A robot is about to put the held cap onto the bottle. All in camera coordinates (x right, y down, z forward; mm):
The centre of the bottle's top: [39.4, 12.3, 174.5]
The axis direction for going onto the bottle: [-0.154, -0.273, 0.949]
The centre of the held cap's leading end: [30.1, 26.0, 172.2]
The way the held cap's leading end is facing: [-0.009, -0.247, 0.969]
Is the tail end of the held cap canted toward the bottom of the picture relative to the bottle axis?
no
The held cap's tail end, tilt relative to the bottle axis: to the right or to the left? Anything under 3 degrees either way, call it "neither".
left
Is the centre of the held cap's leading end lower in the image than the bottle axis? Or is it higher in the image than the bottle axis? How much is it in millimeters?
lower, 12.5 mm
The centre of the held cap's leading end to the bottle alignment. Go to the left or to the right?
right
